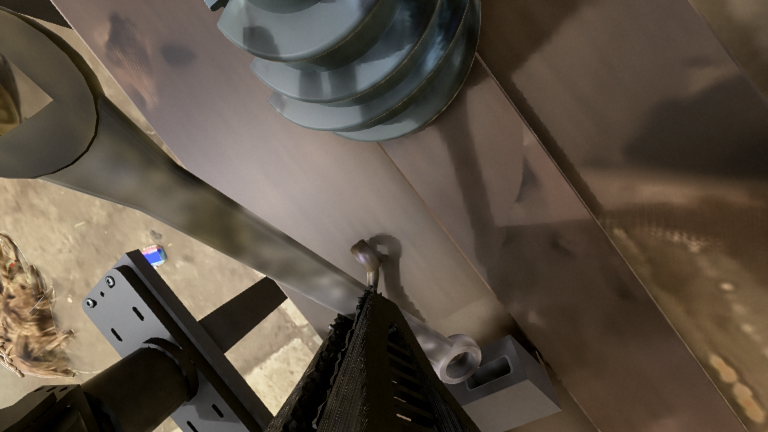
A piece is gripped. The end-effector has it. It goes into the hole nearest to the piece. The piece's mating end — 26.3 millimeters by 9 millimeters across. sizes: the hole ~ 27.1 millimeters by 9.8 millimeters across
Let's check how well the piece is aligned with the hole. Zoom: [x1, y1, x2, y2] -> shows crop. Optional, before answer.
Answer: [380, 262, 550, 432]
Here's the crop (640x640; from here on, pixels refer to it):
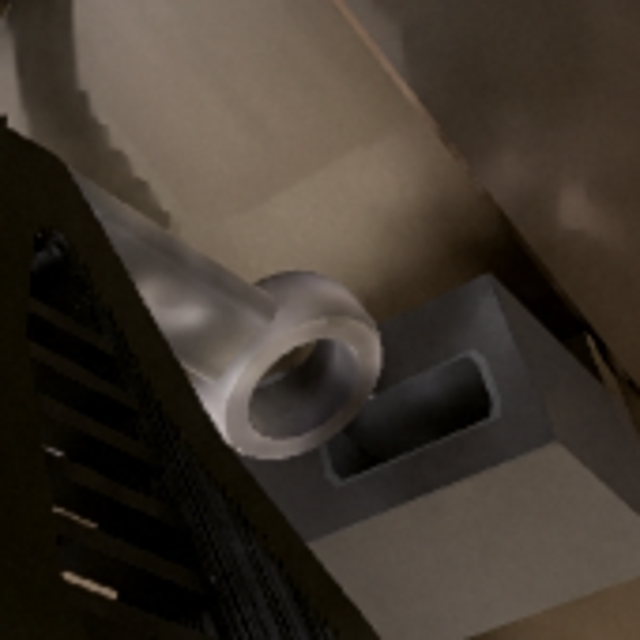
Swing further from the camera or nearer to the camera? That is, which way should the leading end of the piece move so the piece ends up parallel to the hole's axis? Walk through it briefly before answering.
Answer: Leading end at (340, 394)
30 mm back along its center line: (212, 322)
If it were straight, that would be at (218, 294)
The difference has a component of 10.3 px nearer to the camera
At about 5.78 px/mm, that's 10.3 / 5.78 = 1.8 mm
Its rear end leans asin(1.8 / 30) = 3° that way, so its leading end points further from the camera
So: Nearer
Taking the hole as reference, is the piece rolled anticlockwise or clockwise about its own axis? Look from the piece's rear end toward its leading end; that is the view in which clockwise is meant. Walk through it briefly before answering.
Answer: Across its leading end, its midline runs from (312, 424) to (367, 364)
Matched to the hole, that would run from (306, 411) to (374, 377)
So it's rolled about 20° anticlockwise
So: Anticlockwise
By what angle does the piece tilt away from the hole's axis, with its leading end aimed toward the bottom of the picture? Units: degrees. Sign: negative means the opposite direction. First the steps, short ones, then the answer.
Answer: Leading end at (340, 394)
30 mm back along its center line: (212, 322)
If it were straight, that would be at (218, 294)
The difference has a component of 24.9 px toward the bottom of the picture
At about 7.72 px/mm, that's 24.9 / 7.72 = 3.2 mm
Its rear end leans asin(3.2 / 30) = 6° that way, so its leading end points toward the top of the picture
So: -6
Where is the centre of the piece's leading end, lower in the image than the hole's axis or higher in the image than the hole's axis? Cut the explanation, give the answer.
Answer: Lower
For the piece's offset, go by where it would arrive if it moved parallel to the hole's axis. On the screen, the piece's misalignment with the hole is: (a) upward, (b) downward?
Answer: (b) downward
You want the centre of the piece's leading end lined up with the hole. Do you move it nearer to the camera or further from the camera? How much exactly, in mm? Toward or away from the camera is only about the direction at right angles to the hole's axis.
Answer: Further, 0.8 mm
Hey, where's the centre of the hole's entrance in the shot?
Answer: (404, 418)
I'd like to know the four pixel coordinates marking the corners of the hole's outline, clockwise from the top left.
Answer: (320, 421), (473, 352), (497, 414), (335, 483)
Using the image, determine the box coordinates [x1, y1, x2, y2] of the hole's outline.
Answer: [320, 352, 497, 483]
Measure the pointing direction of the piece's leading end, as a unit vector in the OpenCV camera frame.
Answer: [0.69, 0.55, 0.47]
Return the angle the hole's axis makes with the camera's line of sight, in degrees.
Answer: 36°
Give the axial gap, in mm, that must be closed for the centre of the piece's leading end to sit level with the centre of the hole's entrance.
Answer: 15.5 mm
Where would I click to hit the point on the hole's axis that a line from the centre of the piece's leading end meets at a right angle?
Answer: (349, 371)
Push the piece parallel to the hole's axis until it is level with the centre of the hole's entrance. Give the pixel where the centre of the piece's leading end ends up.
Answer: (396, 440)
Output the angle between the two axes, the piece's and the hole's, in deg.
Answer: 7°
